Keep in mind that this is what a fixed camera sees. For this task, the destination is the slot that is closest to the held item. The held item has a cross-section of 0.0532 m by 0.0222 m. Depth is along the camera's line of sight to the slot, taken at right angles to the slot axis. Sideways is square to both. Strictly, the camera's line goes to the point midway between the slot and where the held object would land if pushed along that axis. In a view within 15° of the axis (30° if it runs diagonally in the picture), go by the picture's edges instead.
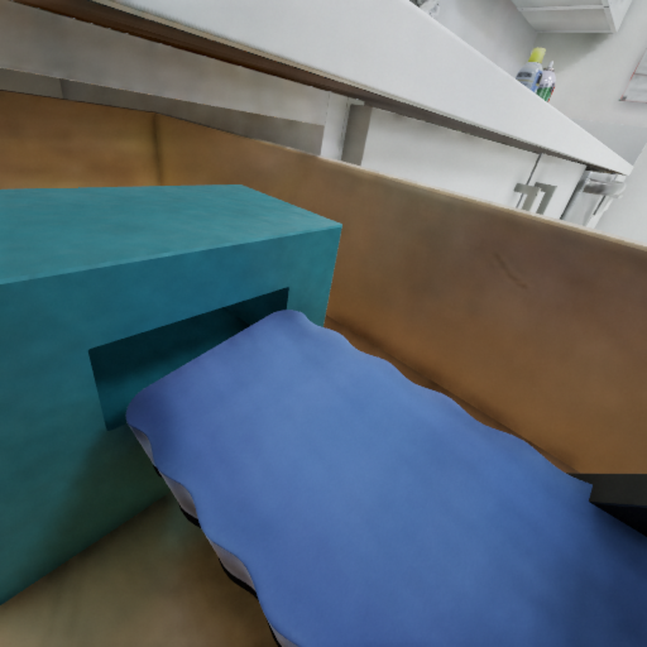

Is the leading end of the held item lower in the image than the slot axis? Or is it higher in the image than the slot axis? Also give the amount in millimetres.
lower, 3.2 mm
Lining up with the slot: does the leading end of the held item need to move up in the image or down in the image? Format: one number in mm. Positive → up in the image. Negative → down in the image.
3.2
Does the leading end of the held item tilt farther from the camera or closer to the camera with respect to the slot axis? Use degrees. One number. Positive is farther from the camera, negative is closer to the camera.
1
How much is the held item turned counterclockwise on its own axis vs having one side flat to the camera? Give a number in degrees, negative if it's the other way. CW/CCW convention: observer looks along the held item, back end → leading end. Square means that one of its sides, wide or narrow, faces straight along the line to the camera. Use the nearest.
-21
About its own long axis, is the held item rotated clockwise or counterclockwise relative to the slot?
counterclockwise
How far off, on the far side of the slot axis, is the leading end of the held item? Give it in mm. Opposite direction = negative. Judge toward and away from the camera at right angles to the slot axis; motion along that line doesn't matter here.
8.0
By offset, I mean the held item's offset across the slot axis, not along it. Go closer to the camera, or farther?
Closer.
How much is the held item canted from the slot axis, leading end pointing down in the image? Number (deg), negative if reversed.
1
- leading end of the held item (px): x=220, y=373
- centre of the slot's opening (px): x=211, y=349
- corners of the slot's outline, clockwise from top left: x=85, y=350, x=289, y=286, x=282, y=348, x=107, y=432
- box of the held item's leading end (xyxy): [126, 308, 282, 448]
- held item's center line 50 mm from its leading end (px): x=359, y=495
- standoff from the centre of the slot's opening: 1.8 mm
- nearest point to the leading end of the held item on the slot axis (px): x=214, y=352
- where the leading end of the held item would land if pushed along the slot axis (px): x=217, y=370
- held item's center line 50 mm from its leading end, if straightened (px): x=358, y=498
